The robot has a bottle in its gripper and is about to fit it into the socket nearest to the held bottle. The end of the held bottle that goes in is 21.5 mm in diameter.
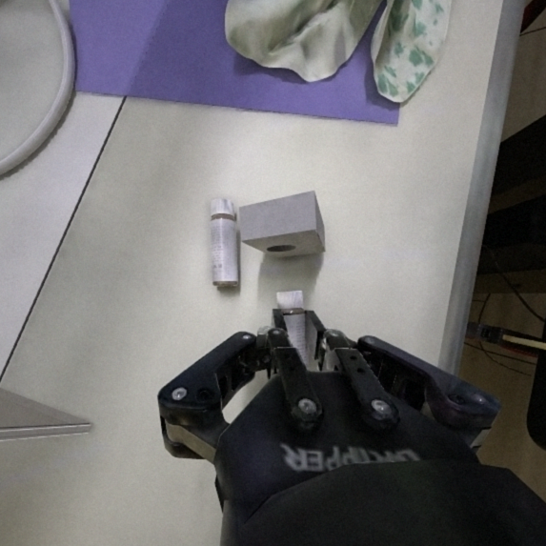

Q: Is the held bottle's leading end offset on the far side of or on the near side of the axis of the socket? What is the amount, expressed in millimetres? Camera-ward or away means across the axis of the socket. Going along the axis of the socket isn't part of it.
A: Unclear from this view: probably between 1.0 mm to the near side and 15.0 mm to the far side. A closer look or another angle would help.
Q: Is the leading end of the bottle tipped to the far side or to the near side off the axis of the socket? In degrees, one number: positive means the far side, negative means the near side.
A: +1
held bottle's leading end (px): x=289, y=291
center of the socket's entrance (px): x=281, y=248
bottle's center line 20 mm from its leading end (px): x=290, y=315
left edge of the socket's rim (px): x=266, y=249
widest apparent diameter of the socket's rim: 30 px
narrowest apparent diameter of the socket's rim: 6 px
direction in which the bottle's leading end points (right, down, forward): [-0.07, -1.00, 0.01]
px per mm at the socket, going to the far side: 0.3
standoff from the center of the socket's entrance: 34.8 mm
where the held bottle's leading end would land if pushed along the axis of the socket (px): x=287, y=249
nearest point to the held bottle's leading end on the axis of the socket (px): x=283, y=292
